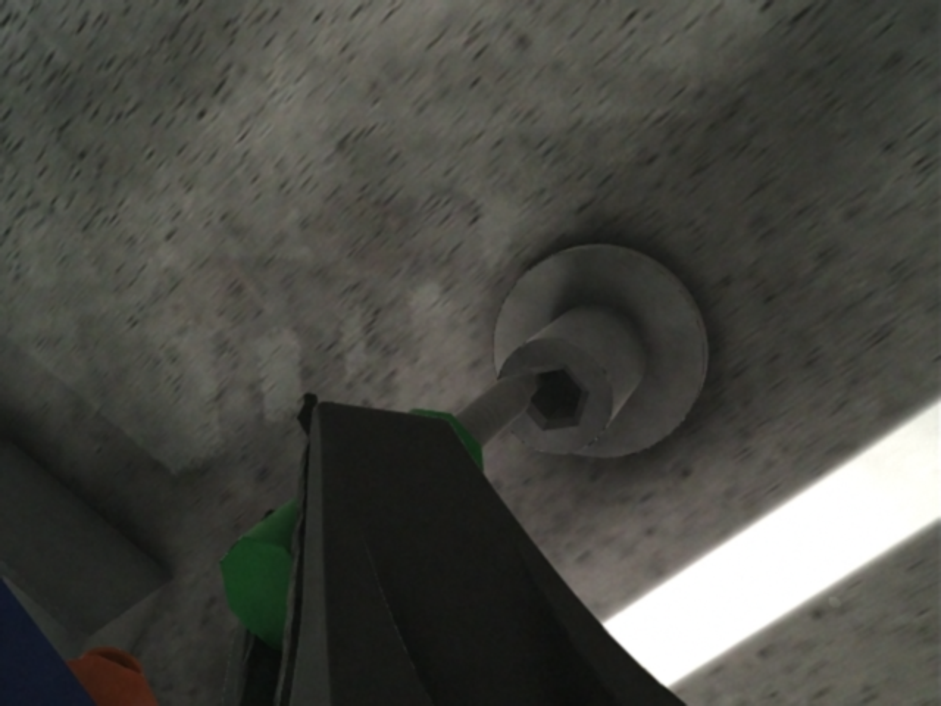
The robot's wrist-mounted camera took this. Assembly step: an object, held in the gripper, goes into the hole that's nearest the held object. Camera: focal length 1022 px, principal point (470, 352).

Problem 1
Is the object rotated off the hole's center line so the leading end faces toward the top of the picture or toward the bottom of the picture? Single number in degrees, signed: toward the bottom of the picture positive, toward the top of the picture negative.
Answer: -8.6
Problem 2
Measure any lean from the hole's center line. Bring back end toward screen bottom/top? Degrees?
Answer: Toward screen top, 8.6°
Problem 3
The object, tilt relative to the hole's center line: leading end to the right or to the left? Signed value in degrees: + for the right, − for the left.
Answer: 9.5
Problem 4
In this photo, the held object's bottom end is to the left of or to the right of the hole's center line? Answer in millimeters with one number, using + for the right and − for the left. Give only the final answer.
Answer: -3
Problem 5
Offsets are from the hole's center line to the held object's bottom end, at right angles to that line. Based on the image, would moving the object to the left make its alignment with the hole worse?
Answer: Yes
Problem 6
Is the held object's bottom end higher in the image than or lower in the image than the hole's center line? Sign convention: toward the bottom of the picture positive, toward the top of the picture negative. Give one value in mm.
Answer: -4
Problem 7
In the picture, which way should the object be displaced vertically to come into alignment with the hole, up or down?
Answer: Down
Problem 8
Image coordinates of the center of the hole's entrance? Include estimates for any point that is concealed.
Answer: (553, 397)
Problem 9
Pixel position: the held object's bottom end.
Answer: (529, 380)
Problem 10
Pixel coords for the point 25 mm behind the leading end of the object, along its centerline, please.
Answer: (460, 438)
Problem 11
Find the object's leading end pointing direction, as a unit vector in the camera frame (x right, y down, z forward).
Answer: [0.48, -0.35, 0.80]
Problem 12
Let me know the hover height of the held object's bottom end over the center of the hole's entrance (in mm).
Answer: 4 mm
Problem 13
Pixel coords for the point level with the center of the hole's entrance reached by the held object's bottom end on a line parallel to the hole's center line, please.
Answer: (535, 374)
